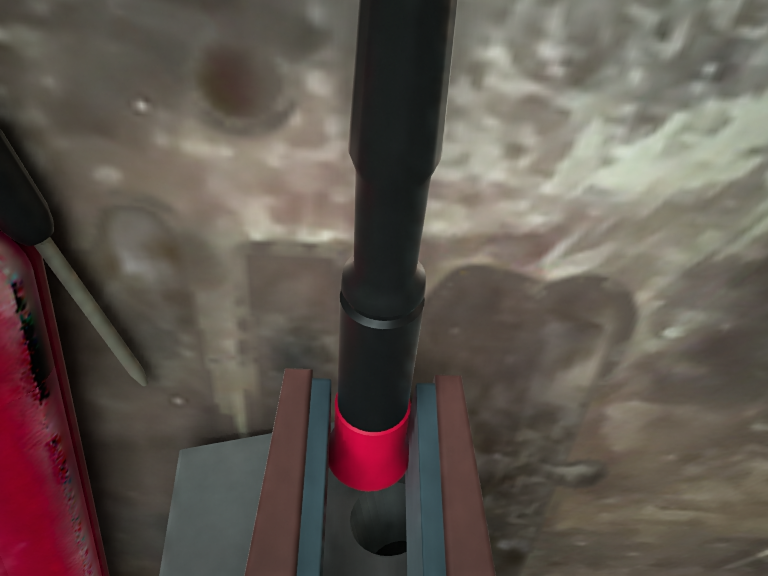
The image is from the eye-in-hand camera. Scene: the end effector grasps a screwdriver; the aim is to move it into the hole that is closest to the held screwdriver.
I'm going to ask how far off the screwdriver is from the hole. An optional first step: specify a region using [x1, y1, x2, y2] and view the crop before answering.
[90, 106, 560, 576]
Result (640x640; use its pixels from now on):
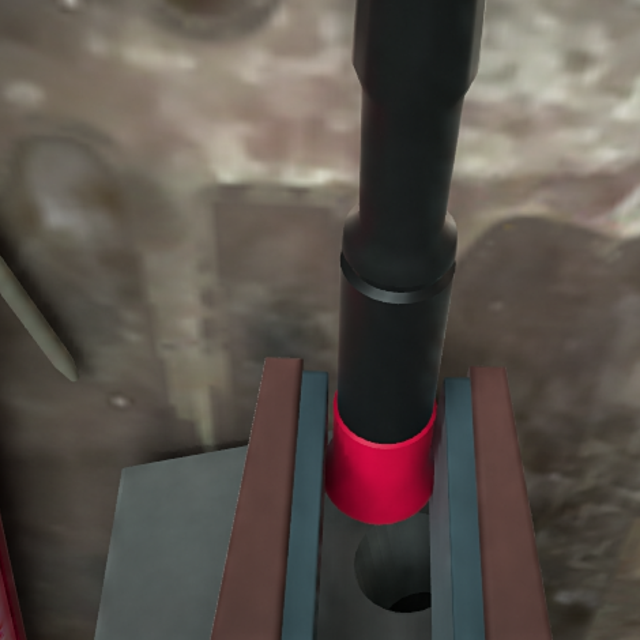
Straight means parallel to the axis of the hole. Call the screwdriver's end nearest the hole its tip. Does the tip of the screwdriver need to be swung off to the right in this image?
Yes.
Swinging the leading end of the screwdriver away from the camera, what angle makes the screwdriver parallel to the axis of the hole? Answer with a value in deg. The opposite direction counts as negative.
-8.4
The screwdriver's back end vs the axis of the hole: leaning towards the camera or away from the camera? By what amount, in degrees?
Towards, 8.4°
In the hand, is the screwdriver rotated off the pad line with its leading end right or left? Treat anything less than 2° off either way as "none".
none
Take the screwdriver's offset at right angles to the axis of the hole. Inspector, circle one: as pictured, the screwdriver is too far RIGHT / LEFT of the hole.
Left
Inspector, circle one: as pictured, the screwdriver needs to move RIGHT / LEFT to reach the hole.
Right
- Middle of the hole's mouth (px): (408, 560)
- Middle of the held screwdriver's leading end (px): (378, 475)
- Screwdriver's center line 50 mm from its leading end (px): (406, 169)
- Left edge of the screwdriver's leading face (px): (321, 483)
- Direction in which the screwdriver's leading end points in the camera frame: [-0.06, 0.71, 0.70]
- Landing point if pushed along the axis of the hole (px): (397, 561)
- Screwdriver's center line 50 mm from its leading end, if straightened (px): (305, 135)
